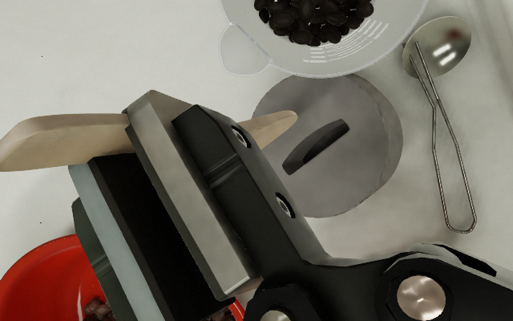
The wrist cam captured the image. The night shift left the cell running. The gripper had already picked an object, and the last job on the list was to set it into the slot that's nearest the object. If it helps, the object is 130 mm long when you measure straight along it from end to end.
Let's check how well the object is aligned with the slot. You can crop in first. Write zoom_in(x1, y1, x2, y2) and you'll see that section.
zoom_in(210, 50, 370, 210)
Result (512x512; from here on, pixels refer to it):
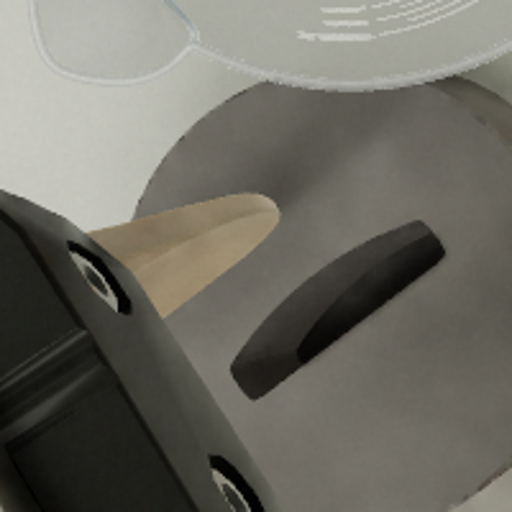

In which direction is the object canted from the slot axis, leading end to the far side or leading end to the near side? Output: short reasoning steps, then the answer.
Leading end at (202, 278)
20 mm back along its center line: (152, 279)
If it were straight, that would be at (132, 285)
The difference has a component of 20.4 px to the near side
At about 8.27 px/mm, that's 20.4 / 8.27 = 2.5 mm
Its rear end leans asin(2.5 / 20) = 7° that way, so its leading end points to the far side
Final answer: far side

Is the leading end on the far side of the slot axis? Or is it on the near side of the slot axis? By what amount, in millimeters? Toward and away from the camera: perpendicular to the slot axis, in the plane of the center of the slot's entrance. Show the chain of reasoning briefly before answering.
Leading end at (202, 278), slot at (328, 305)
Gap along the axis ≈ 27.5 mm
Pushed straight in, it lands at (278, 270)
Its miss has a component of 44.7 px to the far side
Scale that way ≈ 6.91 px/mm
Offset = 44.7 / 6.91 = 6.5 mm
Final answer: 6.5 mm to the far side

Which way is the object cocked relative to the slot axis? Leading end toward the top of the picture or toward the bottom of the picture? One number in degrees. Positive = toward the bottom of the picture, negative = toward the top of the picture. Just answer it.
1

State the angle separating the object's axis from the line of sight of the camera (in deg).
16

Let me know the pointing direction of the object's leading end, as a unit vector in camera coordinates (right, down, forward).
[0.30, -0.05, 0.95]
